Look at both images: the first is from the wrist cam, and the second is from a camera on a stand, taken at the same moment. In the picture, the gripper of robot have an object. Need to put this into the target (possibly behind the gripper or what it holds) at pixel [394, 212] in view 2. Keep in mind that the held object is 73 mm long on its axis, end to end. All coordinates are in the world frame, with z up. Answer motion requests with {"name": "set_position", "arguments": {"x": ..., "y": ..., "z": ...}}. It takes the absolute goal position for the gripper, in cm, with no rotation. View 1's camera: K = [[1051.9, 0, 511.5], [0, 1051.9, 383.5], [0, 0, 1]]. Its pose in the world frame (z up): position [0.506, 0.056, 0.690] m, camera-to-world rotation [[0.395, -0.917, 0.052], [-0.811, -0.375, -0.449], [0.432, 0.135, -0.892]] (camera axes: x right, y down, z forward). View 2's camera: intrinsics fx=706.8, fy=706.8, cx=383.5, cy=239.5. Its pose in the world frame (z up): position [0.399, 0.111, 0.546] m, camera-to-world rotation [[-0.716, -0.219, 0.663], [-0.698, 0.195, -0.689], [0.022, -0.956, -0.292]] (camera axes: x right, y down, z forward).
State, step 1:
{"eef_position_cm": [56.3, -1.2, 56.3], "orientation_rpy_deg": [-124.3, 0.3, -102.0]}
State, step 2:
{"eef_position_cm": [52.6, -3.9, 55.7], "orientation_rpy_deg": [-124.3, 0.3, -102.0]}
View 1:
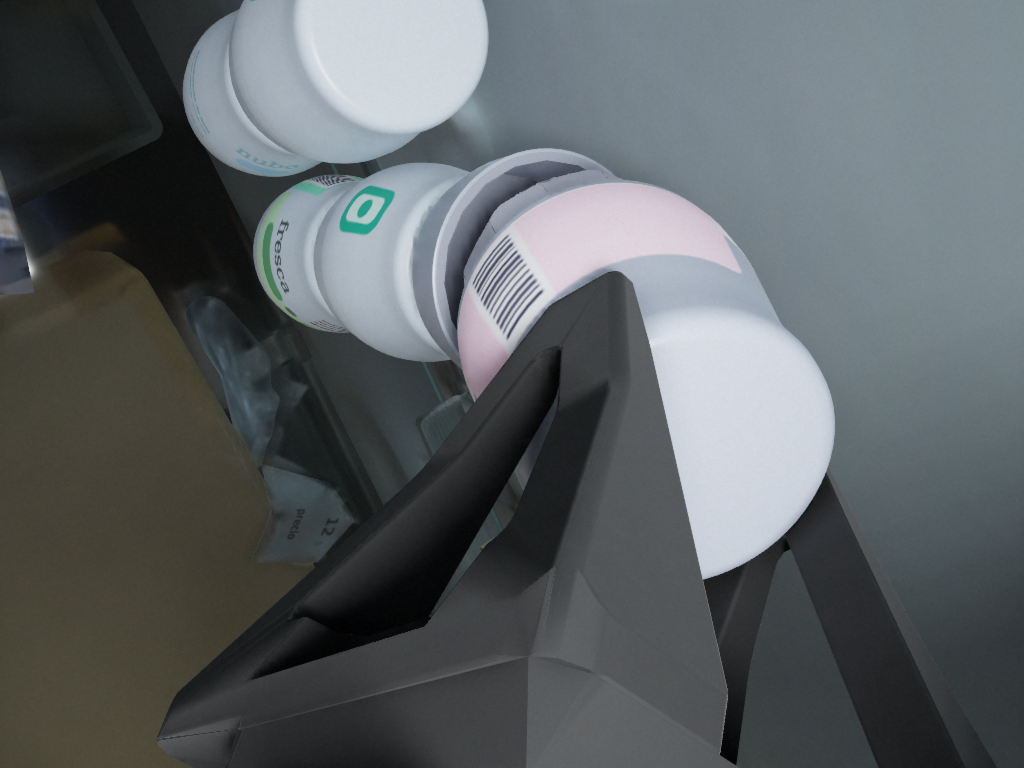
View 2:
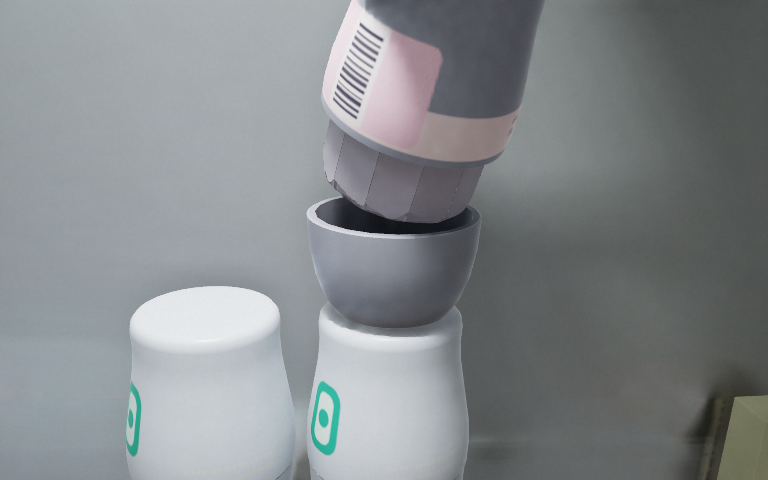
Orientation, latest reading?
[-124.3, 0.3, -102.0]

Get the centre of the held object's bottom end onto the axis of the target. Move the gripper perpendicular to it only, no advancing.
{"name": "set_position", "arguments": {"x": 52.6, "y": -3.9, "z": 55.7}}

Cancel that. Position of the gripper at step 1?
[56.3, -1.2, 56.3]
